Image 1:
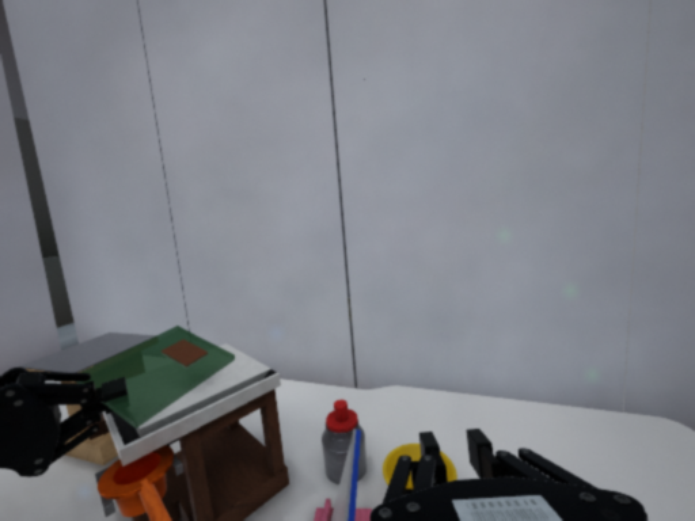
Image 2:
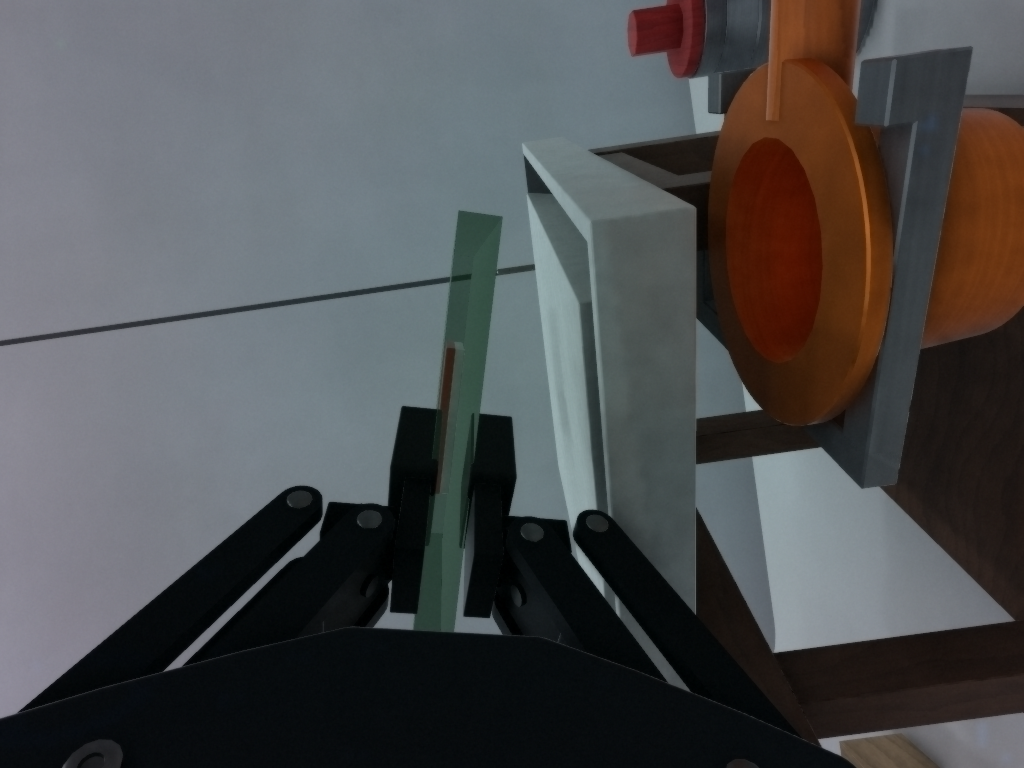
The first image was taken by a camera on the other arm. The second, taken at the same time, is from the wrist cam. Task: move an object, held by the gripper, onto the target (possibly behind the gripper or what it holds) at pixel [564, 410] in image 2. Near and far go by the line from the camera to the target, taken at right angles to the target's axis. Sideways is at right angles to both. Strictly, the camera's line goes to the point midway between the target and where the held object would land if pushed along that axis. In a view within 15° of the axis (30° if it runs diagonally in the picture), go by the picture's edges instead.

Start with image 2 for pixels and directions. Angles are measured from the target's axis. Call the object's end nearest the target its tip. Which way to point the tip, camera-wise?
Toward the camera.

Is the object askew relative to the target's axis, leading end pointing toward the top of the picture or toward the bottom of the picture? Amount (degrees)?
13.4 degrees down

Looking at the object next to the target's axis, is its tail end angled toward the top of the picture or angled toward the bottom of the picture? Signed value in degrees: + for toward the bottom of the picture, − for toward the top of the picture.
-13.4

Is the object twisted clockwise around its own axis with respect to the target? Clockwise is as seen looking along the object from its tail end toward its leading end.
no

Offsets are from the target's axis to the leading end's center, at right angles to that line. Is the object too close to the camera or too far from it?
Too close

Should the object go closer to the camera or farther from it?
Farther

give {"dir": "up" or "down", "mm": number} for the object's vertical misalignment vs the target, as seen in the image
{"dir": "down", "mm": 3.0}

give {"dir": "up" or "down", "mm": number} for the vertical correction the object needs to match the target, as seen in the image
{"dir": "up", "mm": 3.0}
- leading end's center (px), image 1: (161, 369)
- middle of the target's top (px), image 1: (188, 381)
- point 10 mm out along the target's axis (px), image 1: (186, 373)
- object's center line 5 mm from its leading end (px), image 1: (160, 365)
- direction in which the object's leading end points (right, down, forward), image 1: [-0.10, 0.93, 0.35]
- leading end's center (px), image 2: (461, 435)
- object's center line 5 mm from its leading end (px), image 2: (441, 433)
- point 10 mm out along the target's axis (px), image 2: (530, 414)
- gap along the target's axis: 28.0 mm
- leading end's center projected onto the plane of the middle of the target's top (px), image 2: (573, 420)
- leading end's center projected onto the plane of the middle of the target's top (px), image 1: (165, 395)

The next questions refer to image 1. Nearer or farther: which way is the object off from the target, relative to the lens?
Nearer

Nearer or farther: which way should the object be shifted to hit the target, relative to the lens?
Farther
